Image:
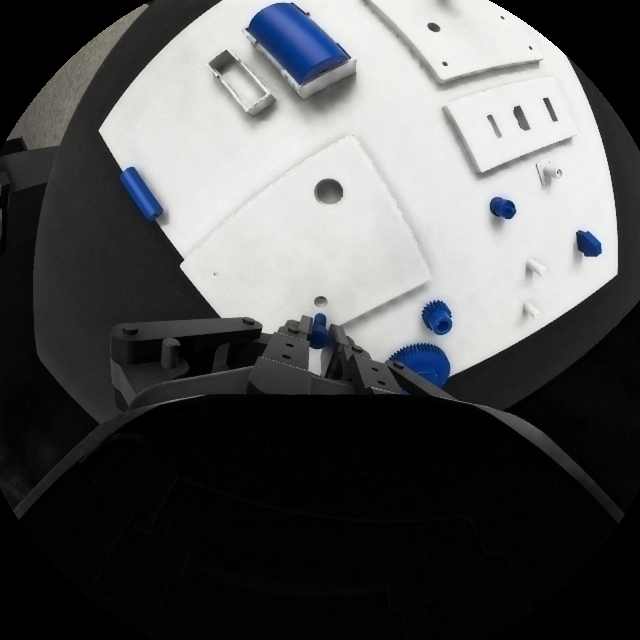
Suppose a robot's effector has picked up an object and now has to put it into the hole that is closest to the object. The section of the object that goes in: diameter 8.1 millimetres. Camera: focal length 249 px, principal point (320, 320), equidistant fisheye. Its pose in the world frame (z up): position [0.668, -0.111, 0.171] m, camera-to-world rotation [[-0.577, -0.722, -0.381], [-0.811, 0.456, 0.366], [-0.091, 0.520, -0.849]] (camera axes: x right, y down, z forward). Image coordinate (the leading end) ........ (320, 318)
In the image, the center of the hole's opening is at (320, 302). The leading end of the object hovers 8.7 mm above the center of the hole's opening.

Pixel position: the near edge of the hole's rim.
(321, 296)
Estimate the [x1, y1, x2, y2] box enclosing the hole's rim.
[314, 296, 327, 307]
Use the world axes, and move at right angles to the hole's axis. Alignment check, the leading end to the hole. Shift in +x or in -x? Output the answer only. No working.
+x
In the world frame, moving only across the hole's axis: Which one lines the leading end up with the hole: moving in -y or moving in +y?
-y
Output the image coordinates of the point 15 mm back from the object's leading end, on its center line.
(318, 329)
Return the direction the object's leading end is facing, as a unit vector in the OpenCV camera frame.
[0.08, -0.46, 0.89]
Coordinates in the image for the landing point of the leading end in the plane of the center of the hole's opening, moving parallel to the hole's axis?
(321, 312)
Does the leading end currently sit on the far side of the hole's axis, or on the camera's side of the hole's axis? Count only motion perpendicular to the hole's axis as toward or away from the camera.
far side
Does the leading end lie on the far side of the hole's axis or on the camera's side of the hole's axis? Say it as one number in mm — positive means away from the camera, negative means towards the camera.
7.5
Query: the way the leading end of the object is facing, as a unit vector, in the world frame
[-0.05, 0.05, -1.00]
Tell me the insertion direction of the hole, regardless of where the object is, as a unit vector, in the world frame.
[0.00, 0.00, -1.00]
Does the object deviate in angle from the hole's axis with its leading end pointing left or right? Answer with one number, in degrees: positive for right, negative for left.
0
